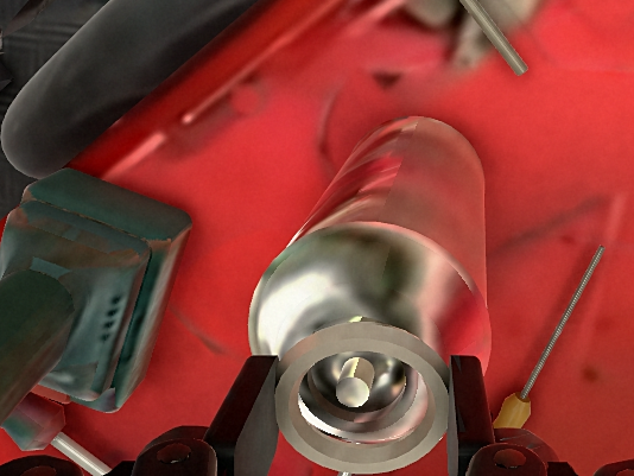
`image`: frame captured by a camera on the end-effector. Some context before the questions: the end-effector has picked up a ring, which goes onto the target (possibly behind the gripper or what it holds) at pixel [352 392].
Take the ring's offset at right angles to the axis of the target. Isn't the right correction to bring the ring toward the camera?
No

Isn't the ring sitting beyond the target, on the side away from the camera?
No

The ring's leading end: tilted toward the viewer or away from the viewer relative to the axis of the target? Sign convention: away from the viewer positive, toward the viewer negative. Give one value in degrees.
-8.6

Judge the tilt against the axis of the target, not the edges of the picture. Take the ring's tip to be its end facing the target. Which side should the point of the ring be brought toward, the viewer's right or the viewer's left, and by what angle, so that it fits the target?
The viewer's right, 6.4°

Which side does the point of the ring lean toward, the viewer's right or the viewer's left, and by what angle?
The viewer's left, 6.4°
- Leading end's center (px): (364, 391)
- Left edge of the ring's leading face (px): (275, 373)
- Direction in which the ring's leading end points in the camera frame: [-0.02, -0.39, 0.92]
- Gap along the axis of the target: 6.4 mm
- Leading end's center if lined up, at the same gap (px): (347, 408)
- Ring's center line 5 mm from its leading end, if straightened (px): (360, 404)
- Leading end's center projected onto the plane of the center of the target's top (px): (368, 375)
